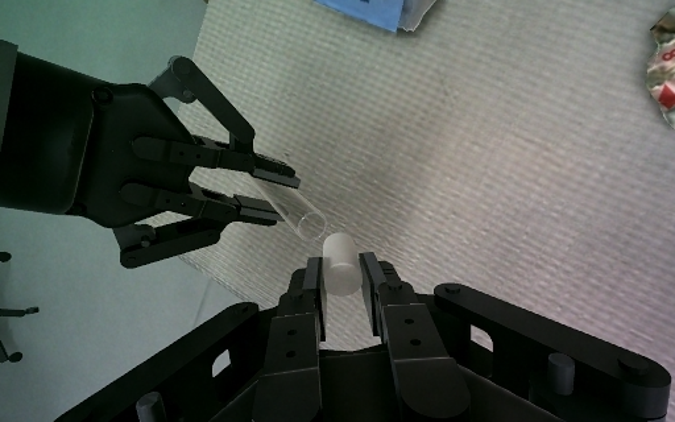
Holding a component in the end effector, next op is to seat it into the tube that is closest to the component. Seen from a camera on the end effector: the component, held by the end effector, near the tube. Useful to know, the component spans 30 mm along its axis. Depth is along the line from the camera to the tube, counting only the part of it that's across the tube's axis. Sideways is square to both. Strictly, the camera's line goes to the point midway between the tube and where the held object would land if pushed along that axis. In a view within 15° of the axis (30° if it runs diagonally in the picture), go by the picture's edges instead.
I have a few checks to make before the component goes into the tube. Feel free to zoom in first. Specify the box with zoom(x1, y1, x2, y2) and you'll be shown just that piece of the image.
zoom(270, 150, 430, 310)
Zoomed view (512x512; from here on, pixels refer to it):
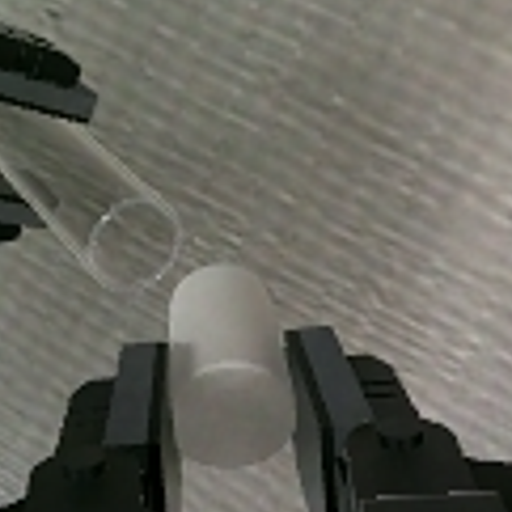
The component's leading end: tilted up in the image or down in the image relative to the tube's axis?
up
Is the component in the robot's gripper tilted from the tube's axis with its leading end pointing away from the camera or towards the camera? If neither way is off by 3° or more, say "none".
away
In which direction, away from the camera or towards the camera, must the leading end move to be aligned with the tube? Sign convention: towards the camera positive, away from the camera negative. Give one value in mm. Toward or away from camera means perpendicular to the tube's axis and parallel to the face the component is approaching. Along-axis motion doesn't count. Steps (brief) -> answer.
Leading end at (219,302), tube at (137,245)
Gap along the axis ≈ 33.5 mm
Pushed straight in, it lands at (133,219)
Its miss has a component of 20.5 px towards the camera
Scale that way ≈ 4.19 px/mm
Offset = 20.5 / 4.19 = 4.9 mm
So: -4.9
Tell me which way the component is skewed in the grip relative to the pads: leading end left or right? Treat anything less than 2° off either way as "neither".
neither
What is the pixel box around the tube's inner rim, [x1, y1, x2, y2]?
[95, 203, 177, 286]
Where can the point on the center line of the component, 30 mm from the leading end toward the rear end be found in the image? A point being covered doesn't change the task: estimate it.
(232,421)
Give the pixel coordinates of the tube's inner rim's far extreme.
(162,270)
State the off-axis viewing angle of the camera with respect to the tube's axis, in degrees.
37°
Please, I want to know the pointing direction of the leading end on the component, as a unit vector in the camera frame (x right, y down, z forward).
[-0.06, -0.47, 0.88]
